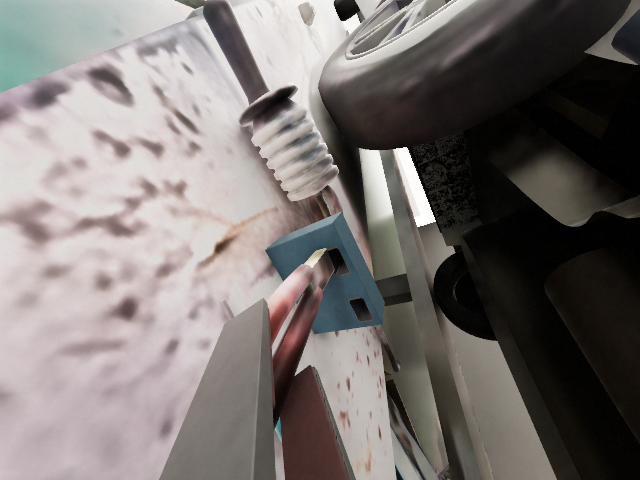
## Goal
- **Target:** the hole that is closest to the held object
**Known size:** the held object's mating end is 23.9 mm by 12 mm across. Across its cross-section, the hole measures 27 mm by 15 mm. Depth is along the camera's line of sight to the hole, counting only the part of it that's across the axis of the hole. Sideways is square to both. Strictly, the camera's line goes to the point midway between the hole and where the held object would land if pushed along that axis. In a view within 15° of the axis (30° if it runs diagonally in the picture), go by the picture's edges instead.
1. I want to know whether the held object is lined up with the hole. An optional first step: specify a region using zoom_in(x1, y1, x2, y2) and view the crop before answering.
zoom_in(280, 230, 390, 340)
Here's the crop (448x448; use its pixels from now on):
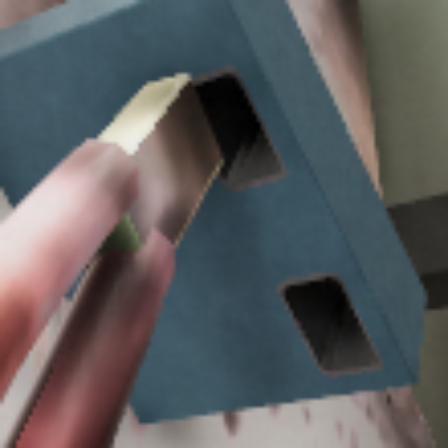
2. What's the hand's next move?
Tilt the held object's back end 2 degrees left and 3 degrees away from the camera, pivoting on its leading end. Turn it 4 degrees counterclockwise, as seen from its back end. Shift the held object 10.7 mm right and 3.0 mm away from the camera. Then slide it straight in.
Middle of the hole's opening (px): (230, 131)
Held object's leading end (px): (183, 117)
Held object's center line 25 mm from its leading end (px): (152, 174)
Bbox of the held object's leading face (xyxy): [145, 71, 219, 160]
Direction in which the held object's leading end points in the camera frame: [0.26, -0.37, 0.89]
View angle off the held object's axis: 30 degrees
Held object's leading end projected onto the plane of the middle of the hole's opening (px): (195, 98)
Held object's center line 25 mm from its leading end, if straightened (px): (145, 177)
